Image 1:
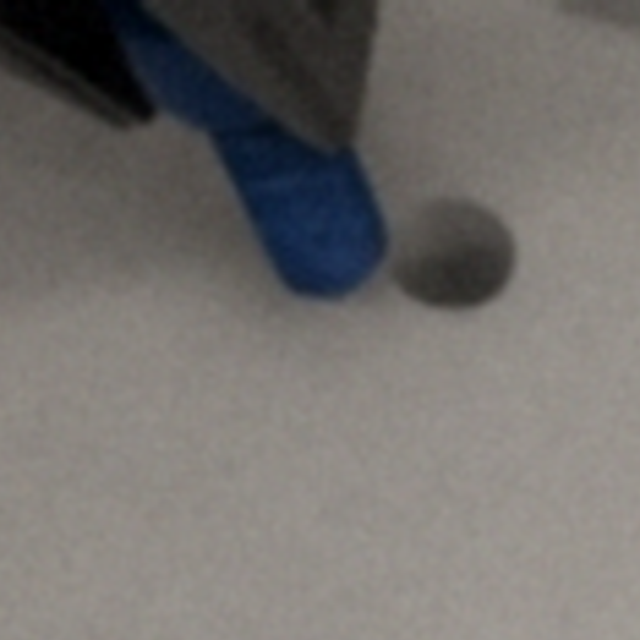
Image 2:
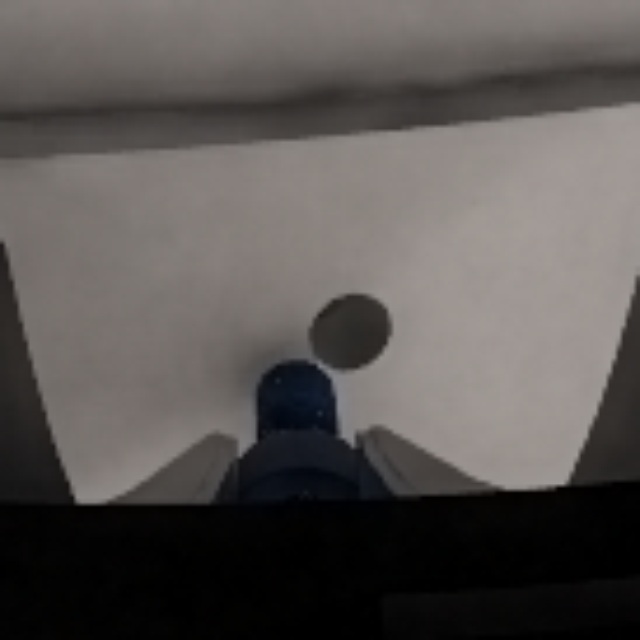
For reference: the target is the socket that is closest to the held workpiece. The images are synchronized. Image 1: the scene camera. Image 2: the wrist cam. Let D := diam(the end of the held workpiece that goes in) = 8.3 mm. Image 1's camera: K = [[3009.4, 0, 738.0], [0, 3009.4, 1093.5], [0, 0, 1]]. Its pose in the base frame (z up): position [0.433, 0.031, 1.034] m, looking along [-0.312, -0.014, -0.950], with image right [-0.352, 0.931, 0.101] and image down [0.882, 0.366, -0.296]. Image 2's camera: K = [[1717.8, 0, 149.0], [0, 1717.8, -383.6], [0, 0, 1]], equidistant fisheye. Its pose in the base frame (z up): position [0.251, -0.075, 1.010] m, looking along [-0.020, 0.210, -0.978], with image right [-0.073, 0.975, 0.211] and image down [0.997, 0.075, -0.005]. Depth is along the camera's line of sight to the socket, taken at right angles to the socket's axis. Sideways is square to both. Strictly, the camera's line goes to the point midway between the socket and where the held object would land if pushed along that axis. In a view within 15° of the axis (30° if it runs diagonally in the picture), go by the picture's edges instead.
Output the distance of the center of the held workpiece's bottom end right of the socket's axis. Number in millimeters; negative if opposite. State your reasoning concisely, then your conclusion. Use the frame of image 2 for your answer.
Leading end at (294, 392), socket at (350, 333)
Gap along the axis ≈ 3.5 mm
Pushed straight in, it lands at (285, 379)
Its miss has a component of 80.5 px left
Scale that way ≈ 9.43 px/mm
Offset = 80.5 / 9.43 = 8.5 mm
Answer: -8.5
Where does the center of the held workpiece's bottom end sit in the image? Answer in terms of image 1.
(330, 248)
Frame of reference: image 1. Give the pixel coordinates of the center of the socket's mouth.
(450, 252)
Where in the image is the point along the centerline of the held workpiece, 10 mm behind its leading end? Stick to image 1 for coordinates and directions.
(287, 155)
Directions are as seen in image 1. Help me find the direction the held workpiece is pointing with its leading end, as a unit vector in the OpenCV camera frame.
[0.16, 0.36, 0.92]
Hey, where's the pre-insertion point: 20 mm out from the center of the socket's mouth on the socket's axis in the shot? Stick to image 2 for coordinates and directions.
(417, 410)
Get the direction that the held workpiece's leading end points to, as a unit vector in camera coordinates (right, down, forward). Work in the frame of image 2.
[0.06, 0.00, 1.00]
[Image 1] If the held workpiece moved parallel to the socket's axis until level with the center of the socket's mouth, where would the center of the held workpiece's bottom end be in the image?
(331, 276)
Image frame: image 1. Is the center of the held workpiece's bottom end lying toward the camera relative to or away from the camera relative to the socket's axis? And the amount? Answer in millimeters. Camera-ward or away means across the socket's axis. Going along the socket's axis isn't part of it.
2.1 mm toward
